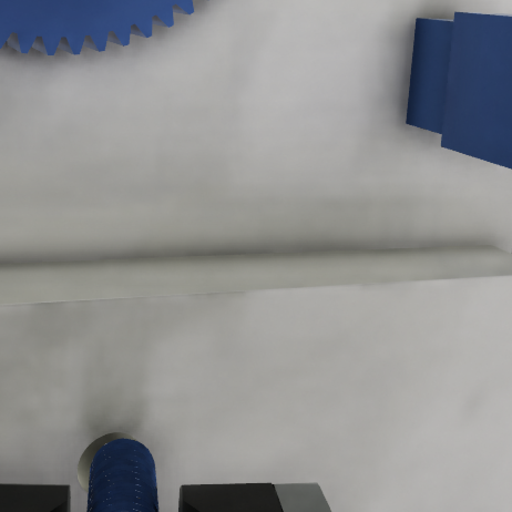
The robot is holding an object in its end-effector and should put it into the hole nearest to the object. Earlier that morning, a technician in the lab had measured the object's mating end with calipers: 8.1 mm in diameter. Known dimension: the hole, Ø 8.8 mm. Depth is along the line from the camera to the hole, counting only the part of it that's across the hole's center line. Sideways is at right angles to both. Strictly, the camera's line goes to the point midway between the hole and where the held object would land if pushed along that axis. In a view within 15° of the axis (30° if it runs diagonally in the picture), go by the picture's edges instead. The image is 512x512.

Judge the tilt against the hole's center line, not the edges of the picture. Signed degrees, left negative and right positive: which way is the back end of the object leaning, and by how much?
-13°
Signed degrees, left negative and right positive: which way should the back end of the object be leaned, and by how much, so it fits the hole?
+13°
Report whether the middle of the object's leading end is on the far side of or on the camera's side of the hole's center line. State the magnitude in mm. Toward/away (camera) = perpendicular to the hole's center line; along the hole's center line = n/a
camera's side, 2 mm
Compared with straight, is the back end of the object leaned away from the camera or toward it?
Toward the camera
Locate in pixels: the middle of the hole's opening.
(110, 465)
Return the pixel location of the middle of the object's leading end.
(122, 468)
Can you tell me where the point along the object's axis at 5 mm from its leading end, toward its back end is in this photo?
(122, 489)
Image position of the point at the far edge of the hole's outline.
(123, 490)
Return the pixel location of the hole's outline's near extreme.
(98, 439)
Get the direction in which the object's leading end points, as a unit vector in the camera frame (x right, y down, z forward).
[-0.05, -0.03, 1.00]
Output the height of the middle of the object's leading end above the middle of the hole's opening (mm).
5 mm
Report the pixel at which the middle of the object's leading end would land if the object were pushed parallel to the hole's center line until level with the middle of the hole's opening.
(111, 447)
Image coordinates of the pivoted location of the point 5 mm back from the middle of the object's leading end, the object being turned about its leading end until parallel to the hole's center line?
(135, 493)
